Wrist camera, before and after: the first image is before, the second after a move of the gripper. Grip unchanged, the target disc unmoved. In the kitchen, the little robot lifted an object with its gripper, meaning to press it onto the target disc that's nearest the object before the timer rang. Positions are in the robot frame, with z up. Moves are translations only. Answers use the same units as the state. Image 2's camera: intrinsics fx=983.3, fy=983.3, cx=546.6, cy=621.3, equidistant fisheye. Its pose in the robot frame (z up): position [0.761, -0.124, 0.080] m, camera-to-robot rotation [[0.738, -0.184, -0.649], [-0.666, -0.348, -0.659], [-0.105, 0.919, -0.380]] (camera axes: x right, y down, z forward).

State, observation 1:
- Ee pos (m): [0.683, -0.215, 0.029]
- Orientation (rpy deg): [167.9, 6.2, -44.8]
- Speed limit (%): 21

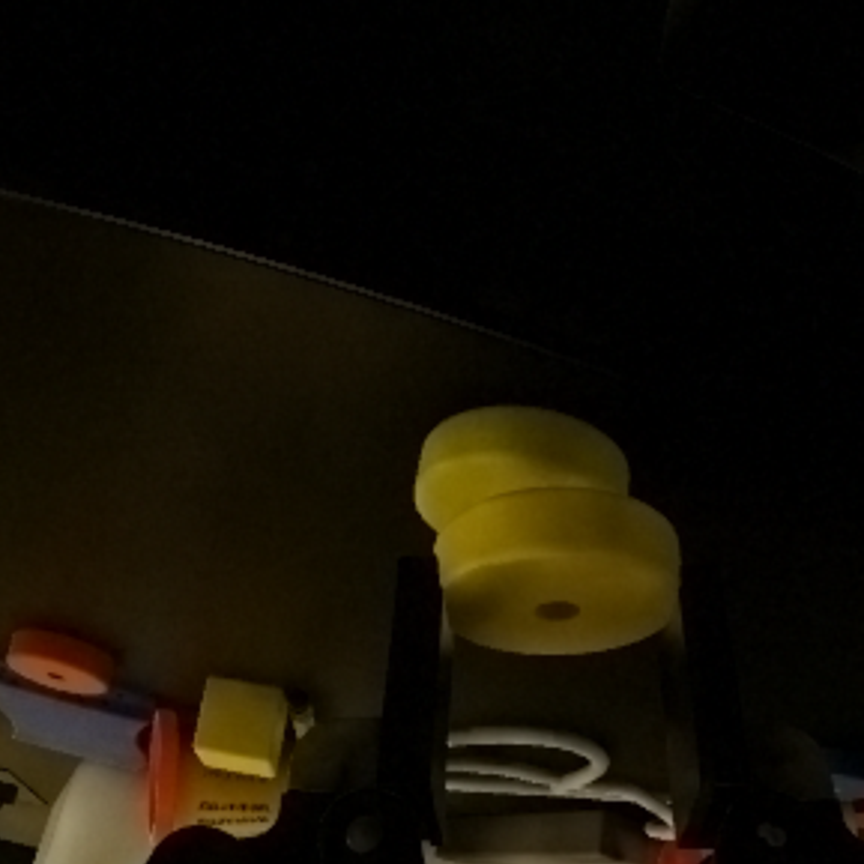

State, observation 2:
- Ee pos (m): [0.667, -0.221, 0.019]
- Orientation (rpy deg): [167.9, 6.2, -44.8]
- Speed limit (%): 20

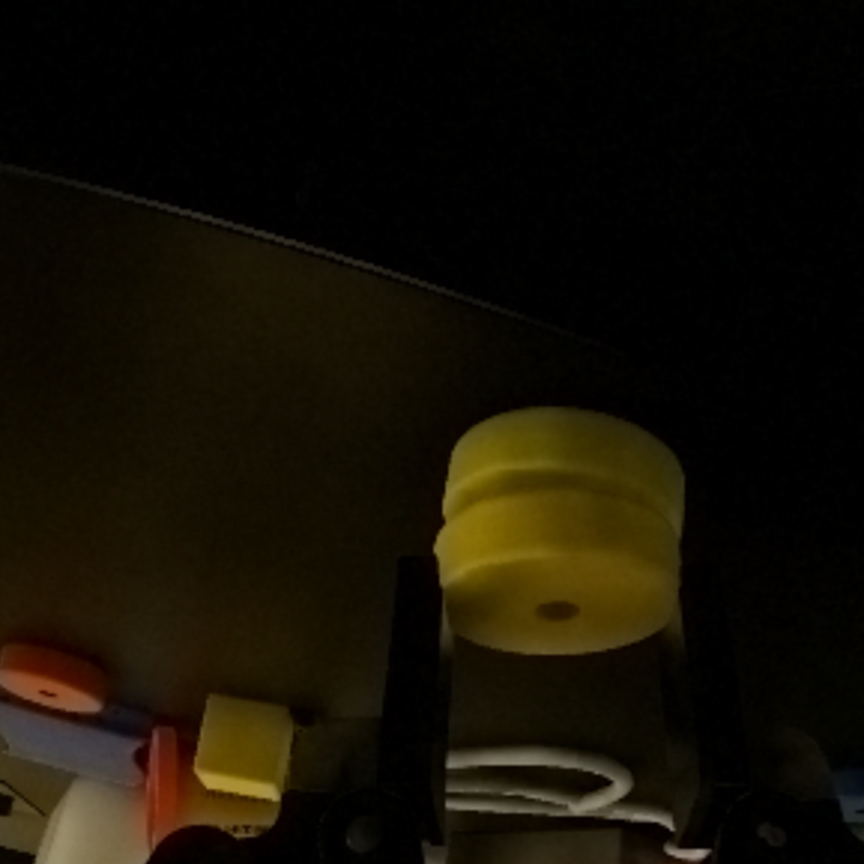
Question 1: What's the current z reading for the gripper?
0.019 m
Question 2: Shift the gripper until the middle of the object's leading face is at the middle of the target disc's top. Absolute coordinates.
[0.667, -0.221, 0.017]
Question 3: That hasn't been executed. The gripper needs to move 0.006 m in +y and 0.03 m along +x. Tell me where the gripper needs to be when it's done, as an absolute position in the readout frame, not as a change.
[0.697, -0.215, 0.019]
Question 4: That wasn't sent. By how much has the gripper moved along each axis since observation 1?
[-0.016, -0.006, -0.010]
